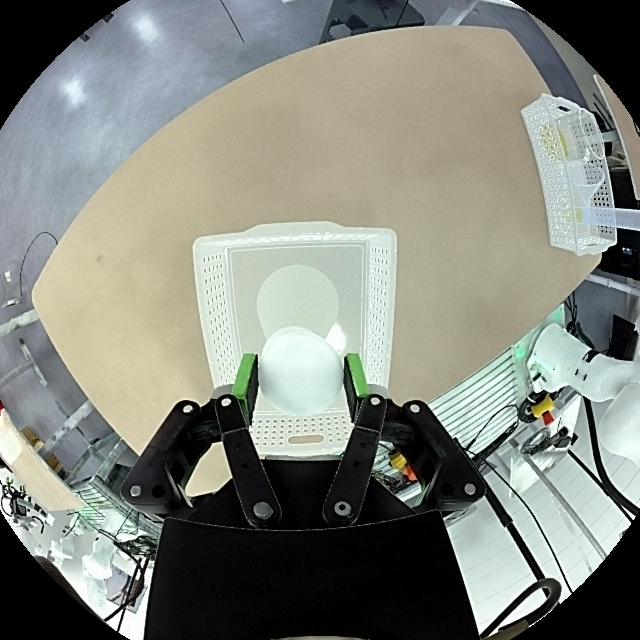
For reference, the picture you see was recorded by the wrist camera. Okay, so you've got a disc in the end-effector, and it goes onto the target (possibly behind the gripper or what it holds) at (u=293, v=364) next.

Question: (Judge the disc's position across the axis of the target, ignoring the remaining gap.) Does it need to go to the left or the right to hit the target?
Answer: left
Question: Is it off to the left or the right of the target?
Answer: right
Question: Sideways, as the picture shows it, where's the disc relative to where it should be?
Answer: Too far right
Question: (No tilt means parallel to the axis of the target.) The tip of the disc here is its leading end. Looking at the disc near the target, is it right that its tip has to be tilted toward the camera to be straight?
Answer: Yes
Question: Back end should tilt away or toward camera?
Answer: away
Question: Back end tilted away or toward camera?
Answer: toward
